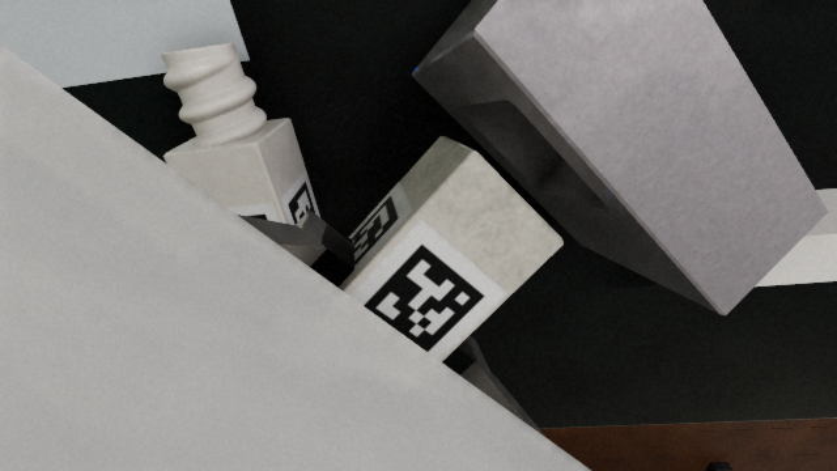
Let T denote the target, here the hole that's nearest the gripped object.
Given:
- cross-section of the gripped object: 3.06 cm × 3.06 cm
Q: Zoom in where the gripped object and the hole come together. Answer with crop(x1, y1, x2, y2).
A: crop(280, 0, 650, 370)
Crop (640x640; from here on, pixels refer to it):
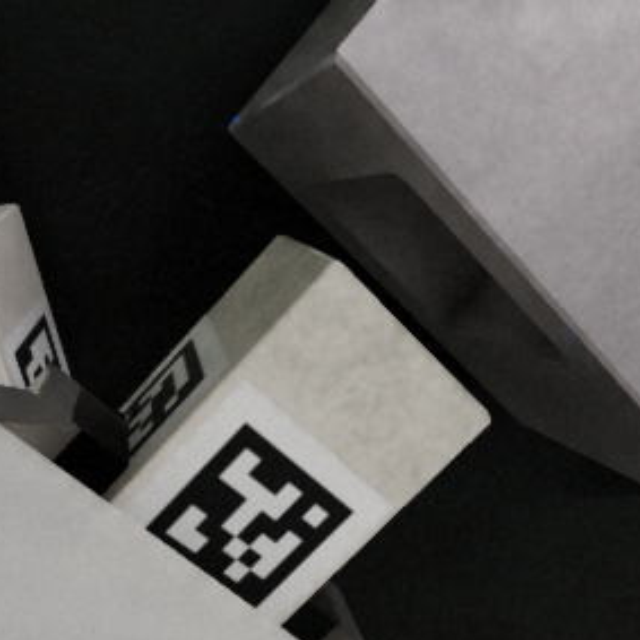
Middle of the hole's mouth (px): (424, 266)
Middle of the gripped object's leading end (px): (377, 316)
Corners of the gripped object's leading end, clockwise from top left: (279, 230), (337, 257), (497, 420), (404, 354)
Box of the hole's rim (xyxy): [303, 171, 576, 368]
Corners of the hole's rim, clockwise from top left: (303, 185), (397, 171), (576, 368), (441, 324)
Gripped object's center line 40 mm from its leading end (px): (187, 515)
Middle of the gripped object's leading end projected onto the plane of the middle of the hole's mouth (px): (422, 265)

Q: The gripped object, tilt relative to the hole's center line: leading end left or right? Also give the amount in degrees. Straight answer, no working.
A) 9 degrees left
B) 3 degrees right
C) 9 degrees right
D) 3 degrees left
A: B

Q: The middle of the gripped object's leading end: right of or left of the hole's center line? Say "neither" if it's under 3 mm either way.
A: neither

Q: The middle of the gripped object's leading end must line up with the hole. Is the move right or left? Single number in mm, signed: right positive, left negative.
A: 0.3

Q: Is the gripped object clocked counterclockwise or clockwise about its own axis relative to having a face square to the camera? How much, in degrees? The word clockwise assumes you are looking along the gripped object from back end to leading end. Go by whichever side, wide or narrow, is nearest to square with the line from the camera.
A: Clockwise, 24 degrees
